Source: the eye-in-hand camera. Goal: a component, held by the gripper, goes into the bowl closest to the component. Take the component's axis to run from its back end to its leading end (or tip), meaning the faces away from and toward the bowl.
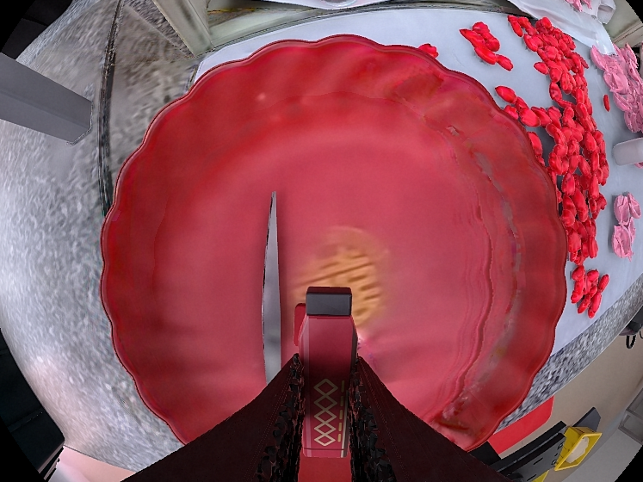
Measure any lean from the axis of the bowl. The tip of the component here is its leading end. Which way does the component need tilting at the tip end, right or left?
Left

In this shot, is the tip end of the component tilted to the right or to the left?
It's tilted to the right.

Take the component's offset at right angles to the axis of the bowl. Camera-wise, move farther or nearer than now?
Nearer

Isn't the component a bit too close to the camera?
No

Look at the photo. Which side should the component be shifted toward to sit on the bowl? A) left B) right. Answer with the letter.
B

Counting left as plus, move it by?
-9.4 mm

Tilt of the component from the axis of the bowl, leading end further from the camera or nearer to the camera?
nearer

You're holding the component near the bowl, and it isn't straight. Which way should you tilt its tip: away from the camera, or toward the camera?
away

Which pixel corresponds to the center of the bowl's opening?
[345, 320]

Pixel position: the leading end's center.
[327, 382]

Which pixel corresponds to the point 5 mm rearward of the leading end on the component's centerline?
[326, 390]

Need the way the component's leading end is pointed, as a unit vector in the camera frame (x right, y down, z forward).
[0.00, -0.10, 1.00]

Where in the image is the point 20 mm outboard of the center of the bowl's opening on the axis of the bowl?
[350, 341]

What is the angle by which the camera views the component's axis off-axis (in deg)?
38.3

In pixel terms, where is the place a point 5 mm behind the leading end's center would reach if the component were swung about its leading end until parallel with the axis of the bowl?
[327, 389]

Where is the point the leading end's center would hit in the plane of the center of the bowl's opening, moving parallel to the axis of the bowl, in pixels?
[326, 362]
